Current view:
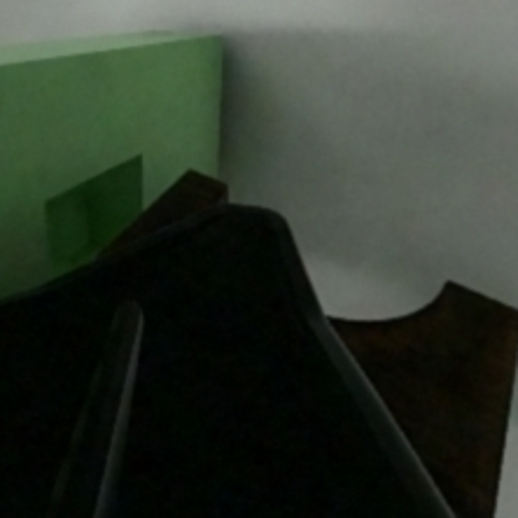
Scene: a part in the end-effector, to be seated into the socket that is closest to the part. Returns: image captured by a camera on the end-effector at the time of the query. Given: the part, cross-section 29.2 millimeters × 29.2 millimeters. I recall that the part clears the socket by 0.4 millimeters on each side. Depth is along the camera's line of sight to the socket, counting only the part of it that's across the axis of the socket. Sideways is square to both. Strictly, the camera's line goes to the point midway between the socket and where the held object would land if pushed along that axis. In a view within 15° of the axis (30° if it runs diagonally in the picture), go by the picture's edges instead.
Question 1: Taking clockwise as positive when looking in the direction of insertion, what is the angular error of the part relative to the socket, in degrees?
-18°
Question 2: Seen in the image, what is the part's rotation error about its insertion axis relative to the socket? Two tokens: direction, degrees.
anticlockwise 18
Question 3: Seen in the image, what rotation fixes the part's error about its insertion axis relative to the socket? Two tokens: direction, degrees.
clockwise 18
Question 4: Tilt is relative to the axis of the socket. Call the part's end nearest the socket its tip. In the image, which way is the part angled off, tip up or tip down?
Tip up
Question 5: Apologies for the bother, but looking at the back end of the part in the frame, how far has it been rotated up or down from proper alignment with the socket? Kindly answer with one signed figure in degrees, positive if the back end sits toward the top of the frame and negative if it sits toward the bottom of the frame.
-9°
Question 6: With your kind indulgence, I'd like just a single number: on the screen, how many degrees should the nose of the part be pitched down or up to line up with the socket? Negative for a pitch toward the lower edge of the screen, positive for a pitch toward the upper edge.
-9°
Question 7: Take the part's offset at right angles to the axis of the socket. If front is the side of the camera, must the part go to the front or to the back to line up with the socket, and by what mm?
To the front, 4 mm.
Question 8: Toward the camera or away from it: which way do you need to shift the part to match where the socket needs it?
Toward
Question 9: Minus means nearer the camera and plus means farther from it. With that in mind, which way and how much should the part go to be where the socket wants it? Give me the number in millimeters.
-4 mm
